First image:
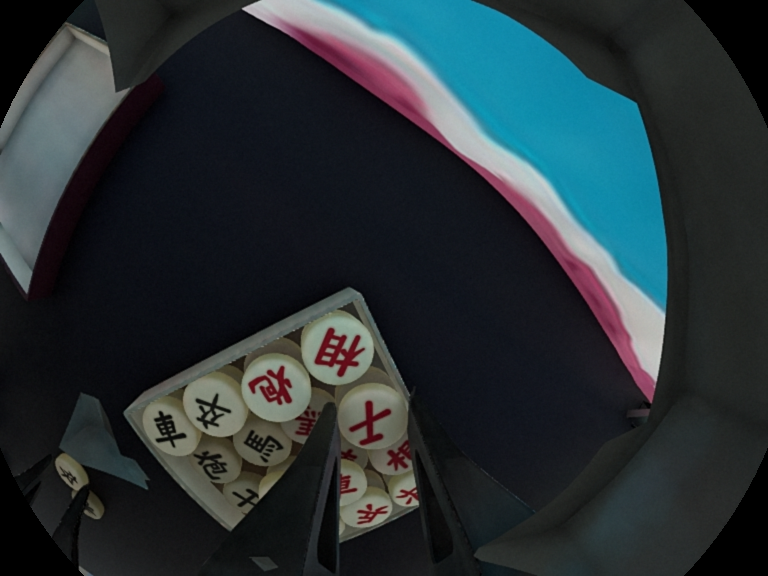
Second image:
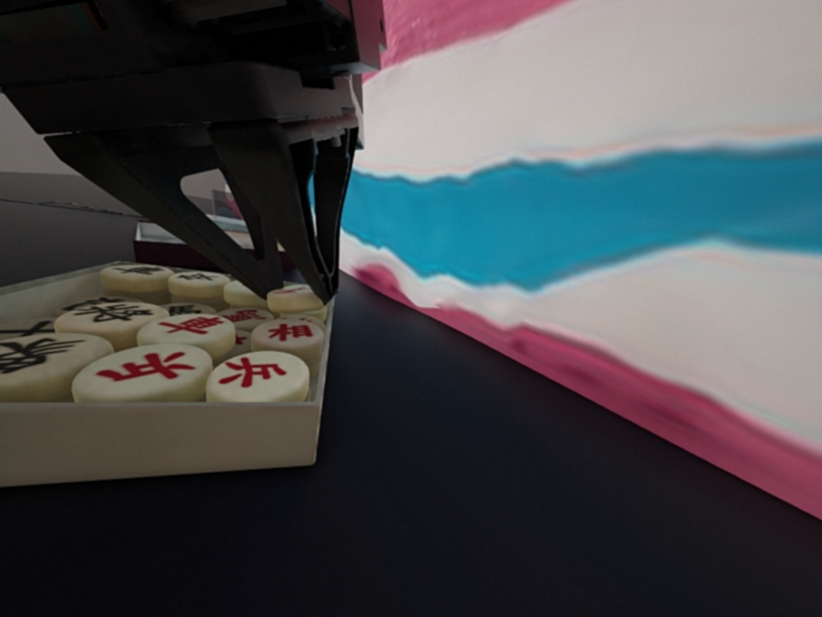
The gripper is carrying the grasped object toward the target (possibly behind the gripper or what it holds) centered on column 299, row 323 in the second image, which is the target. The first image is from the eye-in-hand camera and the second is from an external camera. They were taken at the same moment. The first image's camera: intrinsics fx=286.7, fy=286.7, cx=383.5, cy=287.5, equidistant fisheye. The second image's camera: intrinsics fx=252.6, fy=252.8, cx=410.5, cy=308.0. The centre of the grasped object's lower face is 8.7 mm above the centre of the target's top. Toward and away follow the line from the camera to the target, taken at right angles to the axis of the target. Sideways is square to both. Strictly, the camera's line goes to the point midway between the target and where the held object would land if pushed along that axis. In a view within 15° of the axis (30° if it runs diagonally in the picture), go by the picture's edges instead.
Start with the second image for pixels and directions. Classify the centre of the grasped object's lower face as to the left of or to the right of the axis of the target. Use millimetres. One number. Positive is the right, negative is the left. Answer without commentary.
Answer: -0.6
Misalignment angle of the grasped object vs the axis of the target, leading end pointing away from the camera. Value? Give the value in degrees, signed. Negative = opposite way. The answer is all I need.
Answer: -9
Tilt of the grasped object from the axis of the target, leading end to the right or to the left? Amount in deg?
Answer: right, 9°
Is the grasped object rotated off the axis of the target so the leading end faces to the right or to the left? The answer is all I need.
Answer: right
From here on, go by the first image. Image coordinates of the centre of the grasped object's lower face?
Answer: [372, 411]
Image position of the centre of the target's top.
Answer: [368, 400]
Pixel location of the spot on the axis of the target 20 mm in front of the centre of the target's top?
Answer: [381, 424]
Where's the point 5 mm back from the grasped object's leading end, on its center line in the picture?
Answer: [372, 417]
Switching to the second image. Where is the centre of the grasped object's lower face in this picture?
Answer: [298, 307]
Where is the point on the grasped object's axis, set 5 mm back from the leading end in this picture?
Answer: [297, 298]
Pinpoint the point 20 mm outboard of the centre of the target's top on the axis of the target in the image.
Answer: [301, 286]
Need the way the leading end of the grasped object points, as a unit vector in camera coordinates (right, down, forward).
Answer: [0.01, 0.97, 0.22]
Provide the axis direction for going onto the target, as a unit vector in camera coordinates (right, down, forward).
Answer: [-0.20, 0.93, 0.31]
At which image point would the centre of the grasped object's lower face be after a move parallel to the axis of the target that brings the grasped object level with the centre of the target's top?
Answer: [297, 323]
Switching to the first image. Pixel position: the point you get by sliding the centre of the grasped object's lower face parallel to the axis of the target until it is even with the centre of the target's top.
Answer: [367, 402]
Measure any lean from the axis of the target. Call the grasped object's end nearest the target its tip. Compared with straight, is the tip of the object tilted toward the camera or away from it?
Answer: The tip is tilted 8° away from the camera.
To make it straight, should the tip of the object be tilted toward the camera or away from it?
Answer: The tip should be tilted 8° toward the camera.
